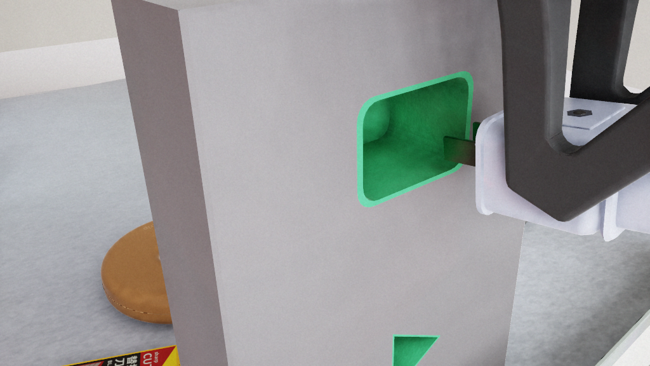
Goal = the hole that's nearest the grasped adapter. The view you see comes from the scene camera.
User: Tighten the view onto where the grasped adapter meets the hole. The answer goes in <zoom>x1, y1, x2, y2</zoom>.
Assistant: <zoom>300, 0, 570, 270</zoom>
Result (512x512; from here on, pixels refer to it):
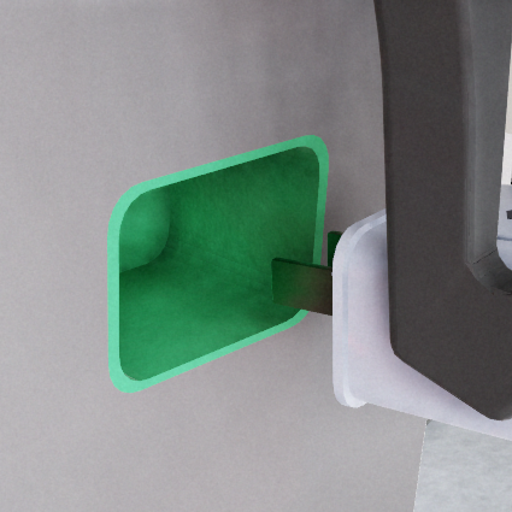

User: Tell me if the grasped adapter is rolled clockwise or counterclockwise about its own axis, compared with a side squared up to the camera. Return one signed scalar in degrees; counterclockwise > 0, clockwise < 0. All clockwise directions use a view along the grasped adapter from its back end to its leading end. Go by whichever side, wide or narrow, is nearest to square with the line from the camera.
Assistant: 23

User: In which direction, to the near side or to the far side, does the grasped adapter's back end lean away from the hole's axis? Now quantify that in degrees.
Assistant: far side, 3°

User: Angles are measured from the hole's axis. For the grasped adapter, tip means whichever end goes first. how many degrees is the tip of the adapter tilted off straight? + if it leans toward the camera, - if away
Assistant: +3°

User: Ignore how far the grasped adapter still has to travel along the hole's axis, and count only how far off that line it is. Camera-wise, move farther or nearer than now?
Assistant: Nearer

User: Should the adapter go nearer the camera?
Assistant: Yes

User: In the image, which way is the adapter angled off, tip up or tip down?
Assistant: Tip down

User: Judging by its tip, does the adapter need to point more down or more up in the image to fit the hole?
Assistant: up
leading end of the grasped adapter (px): (302, 265)
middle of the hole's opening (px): (223, 261)
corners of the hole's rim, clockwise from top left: (118, 199), (322, 139), (308, 312), (119, 390)
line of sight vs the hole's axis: 50°
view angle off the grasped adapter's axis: 58°
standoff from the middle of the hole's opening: 4.2 mm
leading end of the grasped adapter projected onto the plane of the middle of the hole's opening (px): (278, 257)
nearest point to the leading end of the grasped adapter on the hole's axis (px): (247, 270)
